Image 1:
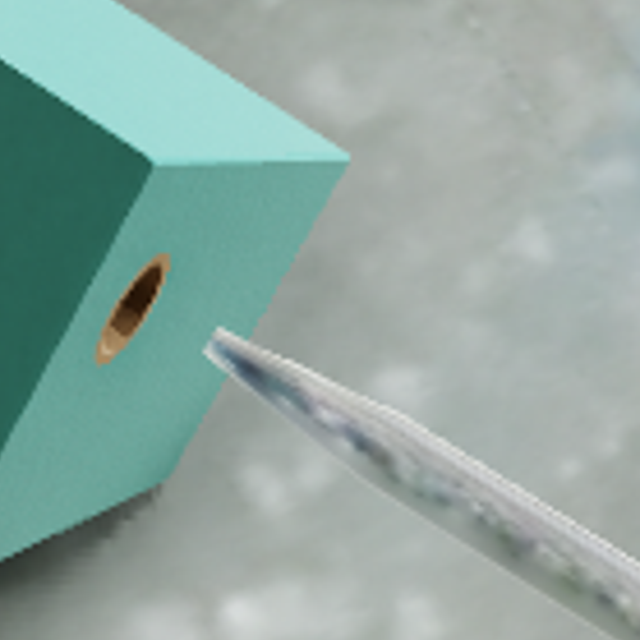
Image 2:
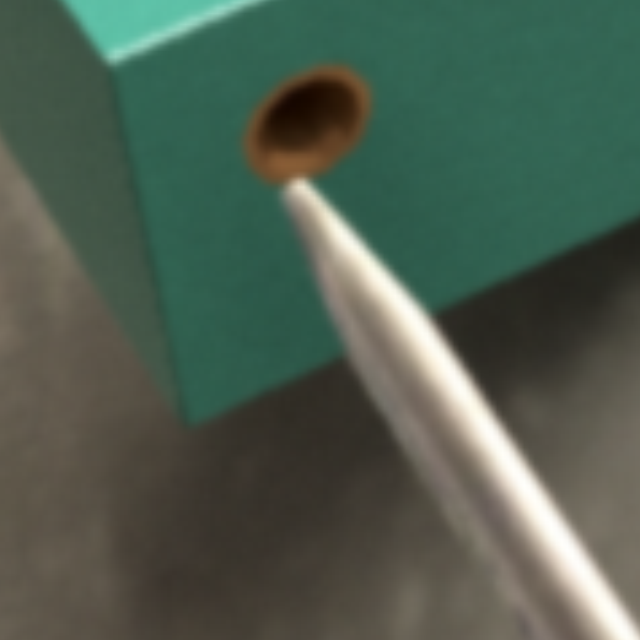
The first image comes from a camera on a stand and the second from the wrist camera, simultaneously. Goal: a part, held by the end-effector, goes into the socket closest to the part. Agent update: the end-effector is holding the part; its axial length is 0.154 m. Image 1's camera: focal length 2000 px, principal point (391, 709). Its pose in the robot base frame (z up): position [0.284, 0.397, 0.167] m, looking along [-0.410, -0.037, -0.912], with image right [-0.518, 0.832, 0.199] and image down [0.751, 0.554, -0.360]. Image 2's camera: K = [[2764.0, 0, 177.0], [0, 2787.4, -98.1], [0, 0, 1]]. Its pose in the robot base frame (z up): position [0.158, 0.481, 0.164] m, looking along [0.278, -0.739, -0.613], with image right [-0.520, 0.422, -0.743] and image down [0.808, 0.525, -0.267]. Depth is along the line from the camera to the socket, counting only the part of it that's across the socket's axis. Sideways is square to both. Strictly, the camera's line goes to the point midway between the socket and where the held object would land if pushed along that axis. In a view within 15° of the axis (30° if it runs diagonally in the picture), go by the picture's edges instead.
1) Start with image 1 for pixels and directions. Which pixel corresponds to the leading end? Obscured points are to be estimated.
(213, 341)
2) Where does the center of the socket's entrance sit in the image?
(132, 309)
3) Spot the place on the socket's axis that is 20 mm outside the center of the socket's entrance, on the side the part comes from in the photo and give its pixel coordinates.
(368, 465)
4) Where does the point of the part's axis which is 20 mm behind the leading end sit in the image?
(459, 496)
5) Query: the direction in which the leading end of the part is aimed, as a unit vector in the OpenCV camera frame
[-0.83, -0.54, 0.11]
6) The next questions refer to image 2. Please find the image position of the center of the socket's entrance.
(308, 125)
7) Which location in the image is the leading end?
(295, 193)
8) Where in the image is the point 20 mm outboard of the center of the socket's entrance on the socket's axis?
(462, 325)
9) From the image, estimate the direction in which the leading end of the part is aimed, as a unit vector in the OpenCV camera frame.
[-0.36, -0.52, 0.78]
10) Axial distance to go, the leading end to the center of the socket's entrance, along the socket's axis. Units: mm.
7.0 mm
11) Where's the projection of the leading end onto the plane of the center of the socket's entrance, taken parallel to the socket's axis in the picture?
(245, 125)
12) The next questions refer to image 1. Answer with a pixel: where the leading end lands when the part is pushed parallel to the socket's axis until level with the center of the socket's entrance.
(127, 285)
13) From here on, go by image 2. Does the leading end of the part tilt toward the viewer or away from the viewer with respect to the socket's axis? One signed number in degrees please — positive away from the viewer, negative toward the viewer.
3
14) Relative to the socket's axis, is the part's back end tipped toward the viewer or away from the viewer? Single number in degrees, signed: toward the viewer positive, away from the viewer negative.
3
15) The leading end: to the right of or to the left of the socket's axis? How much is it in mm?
3.2 mm left
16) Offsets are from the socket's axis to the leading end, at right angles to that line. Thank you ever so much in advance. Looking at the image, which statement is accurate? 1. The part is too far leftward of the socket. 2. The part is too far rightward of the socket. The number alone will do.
1
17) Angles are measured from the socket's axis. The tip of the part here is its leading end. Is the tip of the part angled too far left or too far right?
Too far right
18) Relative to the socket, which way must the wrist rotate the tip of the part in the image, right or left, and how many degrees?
Left, 3 degrees
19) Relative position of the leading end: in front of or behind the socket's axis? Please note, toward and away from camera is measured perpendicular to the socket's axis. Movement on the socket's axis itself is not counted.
In front
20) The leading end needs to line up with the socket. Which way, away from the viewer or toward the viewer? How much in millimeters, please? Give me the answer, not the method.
3.6 mm away
